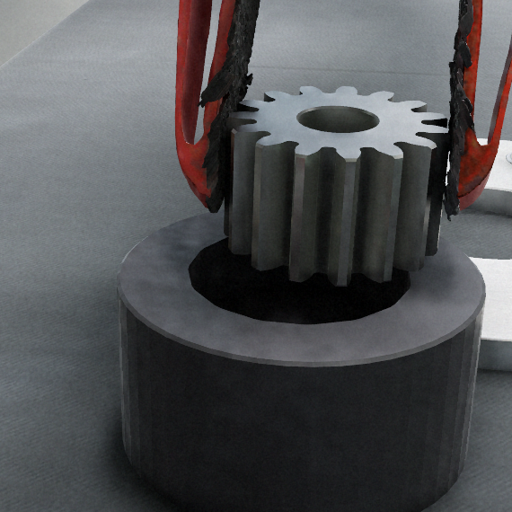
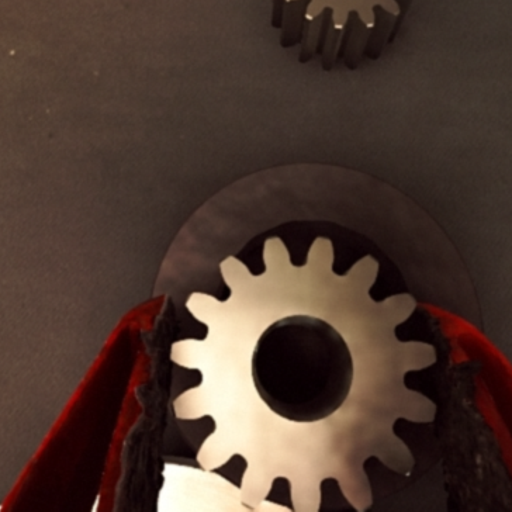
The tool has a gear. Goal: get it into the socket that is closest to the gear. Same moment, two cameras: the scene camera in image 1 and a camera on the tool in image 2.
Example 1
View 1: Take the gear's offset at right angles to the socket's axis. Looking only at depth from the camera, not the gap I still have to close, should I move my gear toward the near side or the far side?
Toward the near side.
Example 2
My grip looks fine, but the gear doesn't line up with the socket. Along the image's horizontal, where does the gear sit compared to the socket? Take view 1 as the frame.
To the right of it.
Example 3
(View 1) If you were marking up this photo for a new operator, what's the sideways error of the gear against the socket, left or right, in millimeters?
Right, 5.8 mm
